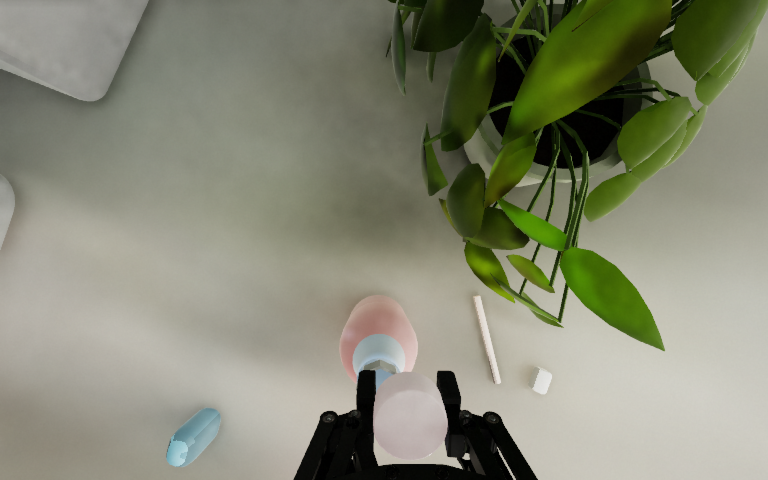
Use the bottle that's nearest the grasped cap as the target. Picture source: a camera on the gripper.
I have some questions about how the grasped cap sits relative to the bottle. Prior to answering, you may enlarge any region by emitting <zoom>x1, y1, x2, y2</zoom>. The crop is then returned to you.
<zoom>330, 290, 490, 450</zoom>
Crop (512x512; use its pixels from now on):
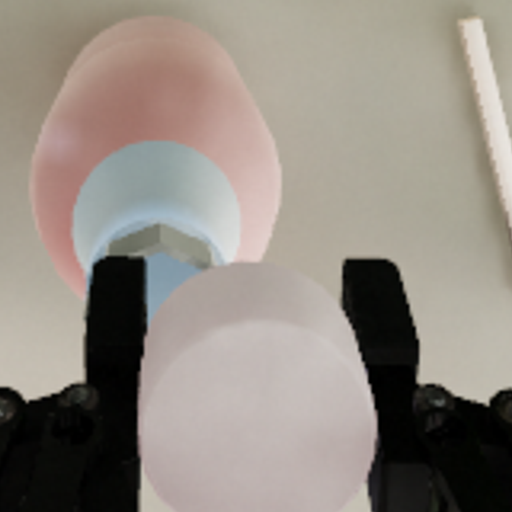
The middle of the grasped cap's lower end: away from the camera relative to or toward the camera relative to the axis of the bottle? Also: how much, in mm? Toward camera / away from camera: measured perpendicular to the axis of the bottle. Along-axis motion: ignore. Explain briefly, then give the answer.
Leading end at [249, 366], bottle at [158, 319]
Gap along the axis ≈ 32.3 mm
Pushed straight on, it lands at [232, 288]
Its miss has a component of 20.9 px toward the camera
Scale that way ≈ 6.2 px/mm
Offset = 20.9 / 6.2 = 3.4 mm
Answer: Toward, 3.4 mm
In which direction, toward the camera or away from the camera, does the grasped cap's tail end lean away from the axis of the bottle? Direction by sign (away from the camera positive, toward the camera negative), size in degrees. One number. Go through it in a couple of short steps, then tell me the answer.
Leading end at [249, 366]
10 mm back along its center line: [254, 408]
If it were straight, that would be at [256, 396]
The difference has a component of 11.4 px away from the camera
At about 7.99 px/mm, that's 11.4 / 7.99 = 1.4 mm
Its tail end leans asin(1.4 / 10) = 8° that way, so its leading end points toward the camera
Answer: 8
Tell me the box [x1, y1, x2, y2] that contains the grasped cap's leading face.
[140, 260, 358, 469]
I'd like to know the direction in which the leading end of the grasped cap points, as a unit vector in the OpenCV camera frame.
[0.00, -0.09, 1.00]
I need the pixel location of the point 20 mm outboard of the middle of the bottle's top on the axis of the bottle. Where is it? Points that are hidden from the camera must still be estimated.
[160, 367]
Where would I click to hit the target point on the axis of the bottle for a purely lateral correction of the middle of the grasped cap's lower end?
[160, 403]
